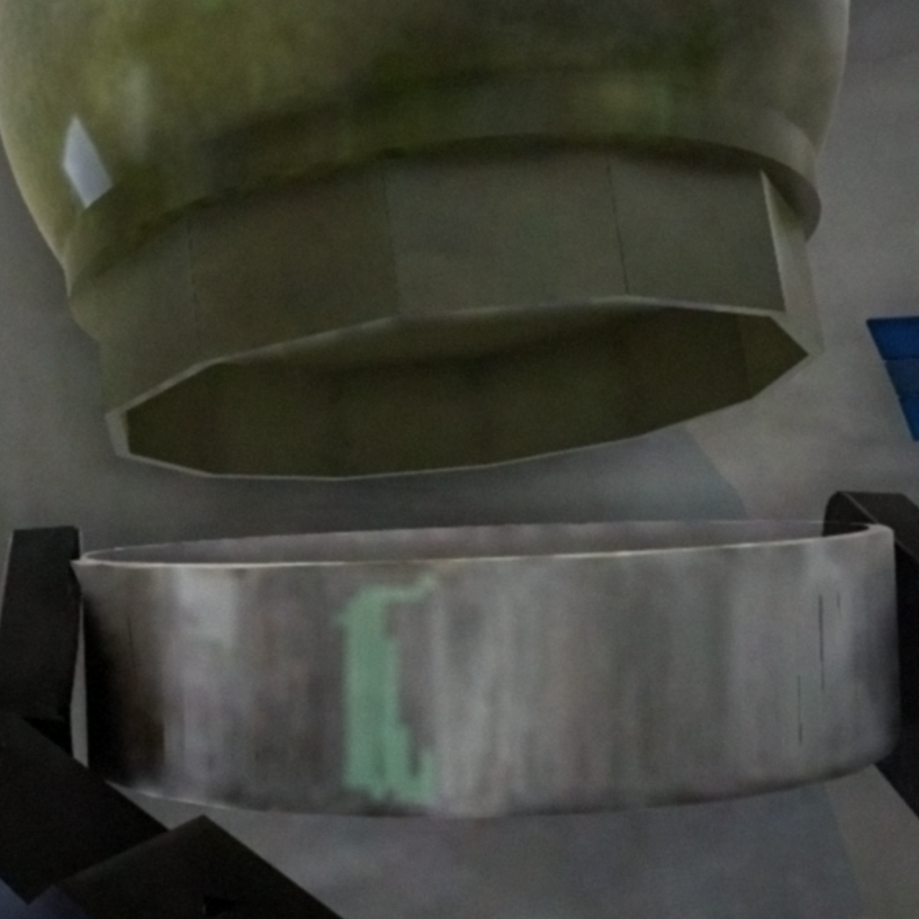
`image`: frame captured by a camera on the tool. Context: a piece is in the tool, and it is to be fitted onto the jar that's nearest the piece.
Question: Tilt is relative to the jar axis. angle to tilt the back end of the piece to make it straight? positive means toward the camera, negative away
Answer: +10°

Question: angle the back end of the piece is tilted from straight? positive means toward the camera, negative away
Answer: -10°

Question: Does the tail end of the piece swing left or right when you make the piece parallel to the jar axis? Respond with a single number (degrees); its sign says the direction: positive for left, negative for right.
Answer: -4

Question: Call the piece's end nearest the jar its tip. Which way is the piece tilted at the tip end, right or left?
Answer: Right

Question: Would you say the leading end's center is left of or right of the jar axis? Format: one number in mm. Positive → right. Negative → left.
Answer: -0.4
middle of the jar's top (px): (454, 409)
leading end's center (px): (466, 538)
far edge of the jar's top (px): (461, 469)
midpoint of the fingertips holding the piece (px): (440, 560)
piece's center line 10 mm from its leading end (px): (471, 644)
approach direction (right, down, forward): [-0.09, -0.97, 0.24]
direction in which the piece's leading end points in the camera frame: [-0.04, -1.00, 0.06]
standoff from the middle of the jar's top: 12.6 mm
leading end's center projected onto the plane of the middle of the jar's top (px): (450, 408)
